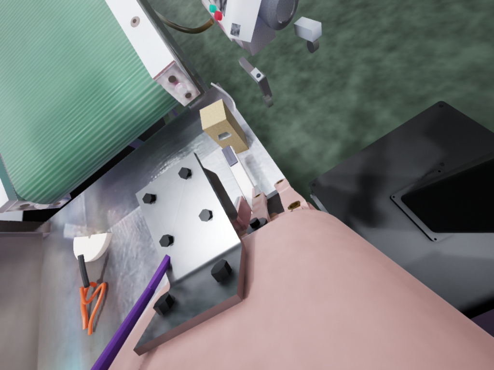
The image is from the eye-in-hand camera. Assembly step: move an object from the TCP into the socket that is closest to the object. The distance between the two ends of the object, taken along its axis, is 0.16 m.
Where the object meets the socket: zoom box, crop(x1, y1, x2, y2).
crop(180, 90, 280, 190)
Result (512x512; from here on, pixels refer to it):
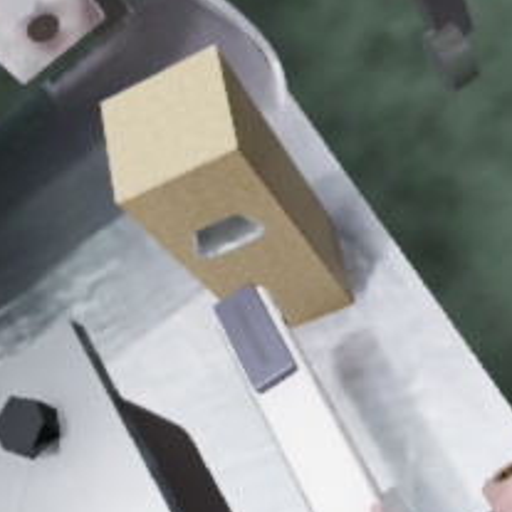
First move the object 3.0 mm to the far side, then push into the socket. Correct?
Not yet. Tilt the object's tail end 13 degrees left and 4 degrees to the far side, pivoting on its leading end. Then make that move, and push it straight in.
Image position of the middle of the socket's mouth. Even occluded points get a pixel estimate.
[224, 235]
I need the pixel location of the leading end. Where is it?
[236, 301]
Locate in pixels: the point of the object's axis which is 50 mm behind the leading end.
[319, 458]
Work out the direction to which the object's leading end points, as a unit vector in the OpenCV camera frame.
[-0.43, -0.82, 0.38]
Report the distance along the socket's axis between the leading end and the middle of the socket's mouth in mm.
22.9 mm
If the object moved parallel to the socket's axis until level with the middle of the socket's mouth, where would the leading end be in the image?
[222, 228]
